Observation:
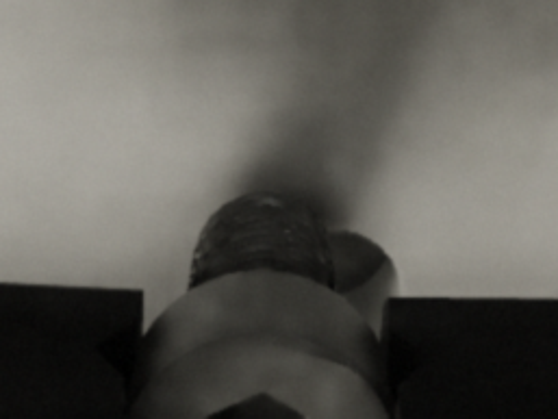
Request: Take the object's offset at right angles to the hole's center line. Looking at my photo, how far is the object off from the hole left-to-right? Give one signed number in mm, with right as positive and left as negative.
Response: -4 mm
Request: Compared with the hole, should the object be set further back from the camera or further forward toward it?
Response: Further back
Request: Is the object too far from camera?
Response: No
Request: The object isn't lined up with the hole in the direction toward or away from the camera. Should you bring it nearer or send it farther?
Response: Farther
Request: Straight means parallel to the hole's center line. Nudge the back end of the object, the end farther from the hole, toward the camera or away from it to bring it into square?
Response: Away from it
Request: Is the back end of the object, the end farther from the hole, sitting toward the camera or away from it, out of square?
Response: Toward the camera
